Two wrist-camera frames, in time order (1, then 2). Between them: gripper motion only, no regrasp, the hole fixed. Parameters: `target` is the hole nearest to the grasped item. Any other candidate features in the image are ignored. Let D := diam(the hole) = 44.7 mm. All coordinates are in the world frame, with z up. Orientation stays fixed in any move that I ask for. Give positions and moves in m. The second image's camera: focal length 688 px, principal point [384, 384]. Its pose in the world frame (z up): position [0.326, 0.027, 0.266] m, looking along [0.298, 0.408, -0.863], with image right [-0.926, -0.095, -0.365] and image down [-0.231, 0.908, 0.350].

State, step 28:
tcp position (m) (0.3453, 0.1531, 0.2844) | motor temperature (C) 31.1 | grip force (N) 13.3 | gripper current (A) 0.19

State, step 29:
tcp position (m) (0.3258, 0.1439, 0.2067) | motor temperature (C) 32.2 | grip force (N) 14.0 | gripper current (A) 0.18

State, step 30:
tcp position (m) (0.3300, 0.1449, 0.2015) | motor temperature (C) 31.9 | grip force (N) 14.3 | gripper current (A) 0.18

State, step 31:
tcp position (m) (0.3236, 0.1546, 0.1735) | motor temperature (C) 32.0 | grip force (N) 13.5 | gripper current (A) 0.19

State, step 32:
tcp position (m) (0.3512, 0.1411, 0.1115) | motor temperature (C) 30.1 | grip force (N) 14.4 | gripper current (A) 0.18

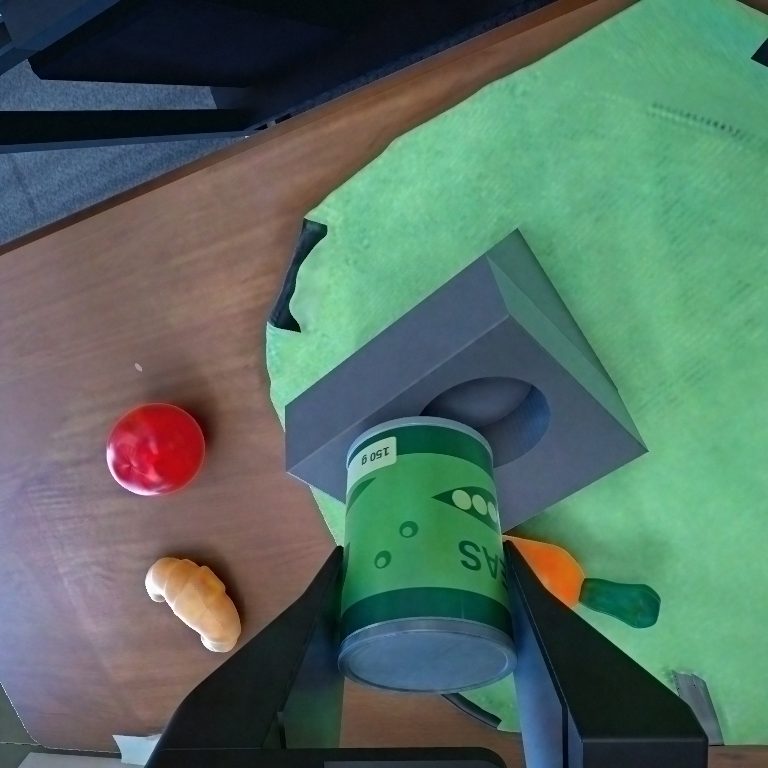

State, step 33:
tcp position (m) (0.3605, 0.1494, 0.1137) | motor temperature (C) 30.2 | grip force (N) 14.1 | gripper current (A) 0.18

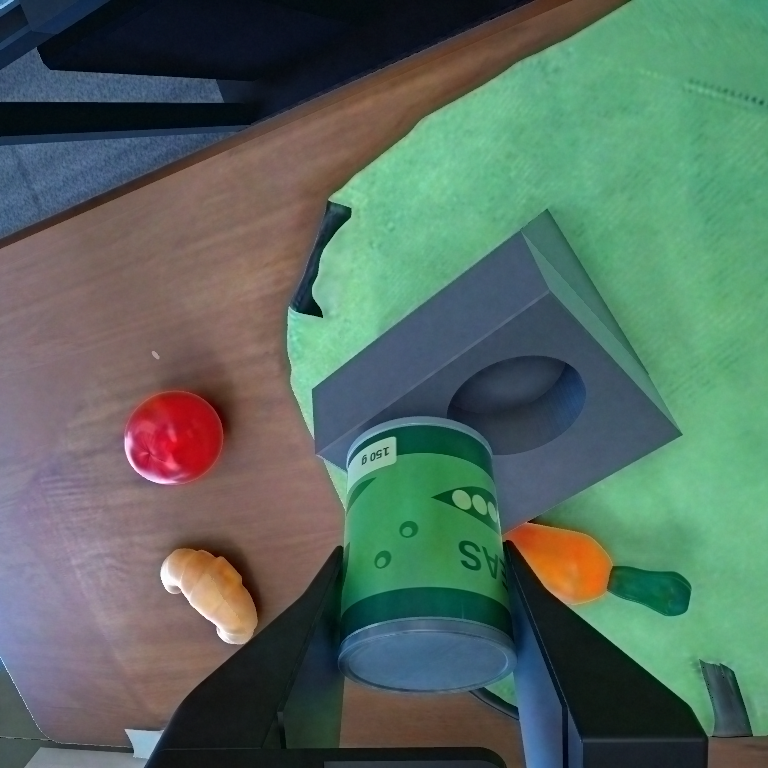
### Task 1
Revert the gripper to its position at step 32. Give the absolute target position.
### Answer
(0.3512, 0.1411, 0.1115)
